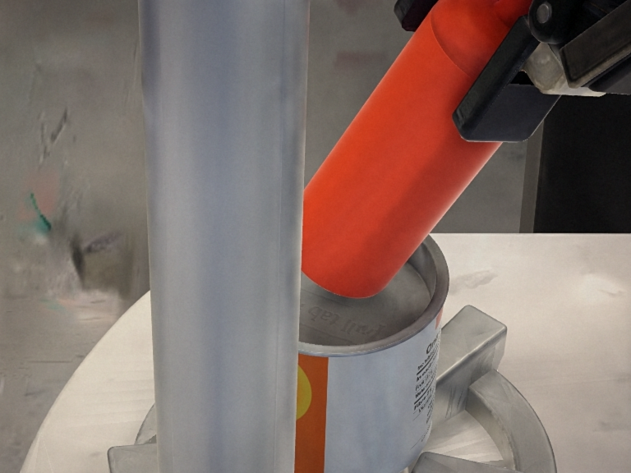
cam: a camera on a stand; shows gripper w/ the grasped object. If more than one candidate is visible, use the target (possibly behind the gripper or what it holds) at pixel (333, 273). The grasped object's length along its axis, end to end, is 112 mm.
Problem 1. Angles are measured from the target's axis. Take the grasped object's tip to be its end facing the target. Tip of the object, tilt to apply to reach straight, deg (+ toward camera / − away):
4.3°
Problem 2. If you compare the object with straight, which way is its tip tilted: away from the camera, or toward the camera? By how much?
Away from the camera, 4.3 degrees
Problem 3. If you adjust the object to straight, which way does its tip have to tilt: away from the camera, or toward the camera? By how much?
Toward the camera, 4.3 degrees
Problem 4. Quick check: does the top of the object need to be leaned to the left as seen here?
Yes.
